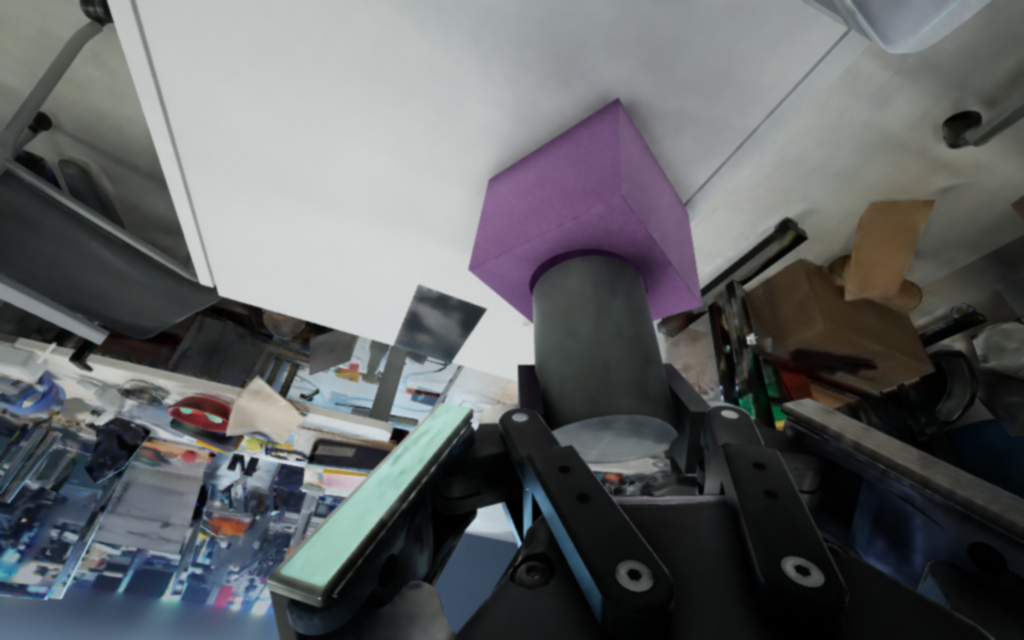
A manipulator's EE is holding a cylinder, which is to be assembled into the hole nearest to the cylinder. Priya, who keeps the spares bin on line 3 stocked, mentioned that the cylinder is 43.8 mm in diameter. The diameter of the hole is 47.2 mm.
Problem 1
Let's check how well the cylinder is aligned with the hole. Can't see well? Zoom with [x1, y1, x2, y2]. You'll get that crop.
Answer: [400, 180, 720, 500]
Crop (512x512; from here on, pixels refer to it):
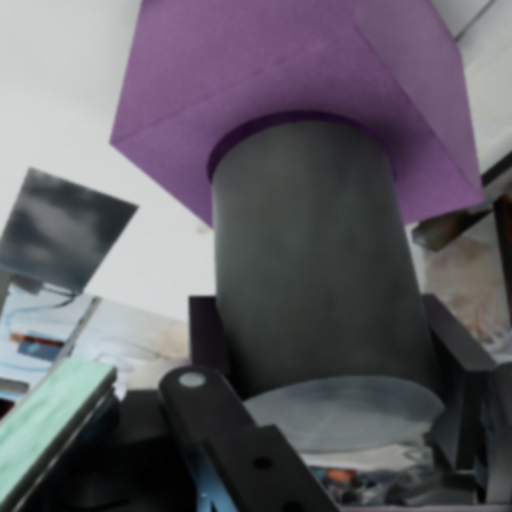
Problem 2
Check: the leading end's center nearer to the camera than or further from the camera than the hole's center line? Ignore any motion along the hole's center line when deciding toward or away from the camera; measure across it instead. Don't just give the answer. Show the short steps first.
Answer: Leading end at (299, 179), hole at (300, 175)
Gap along the axis ≈ 3.4 mm
Pushed straight in, it lands at (299, 168)
Its miss has a component of 7.0 px nearer to the camera
Scale that way ≈ 2.51 px/mm
Offset = 7.0 / 2.51 = 2.8 mm
So: nearer
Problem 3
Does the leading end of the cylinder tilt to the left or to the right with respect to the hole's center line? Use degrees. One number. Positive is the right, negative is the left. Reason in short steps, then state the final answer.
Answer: Leading end at (299, 179)
50 mm back along its center line: (325, 364)
If it were straight, that would be at (294, 364)
The difference has a component of 30.9 px to the right
At about 4.84 px/mm, that's 30.9 / 4.84 = 6.4 mm
Its rear end leans asin(6.4 / 50) = 7° that way, so its leading end points to the left
So: -7
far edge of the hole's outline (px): (298, 229)
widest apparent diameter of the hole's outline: 190 px
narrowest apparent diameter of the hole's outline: 119 px
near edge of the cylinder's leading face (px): (301, 118)
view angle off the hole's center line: 51 degrees
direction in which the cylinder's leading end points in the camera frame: [-0.01, -0.81, 0.58]
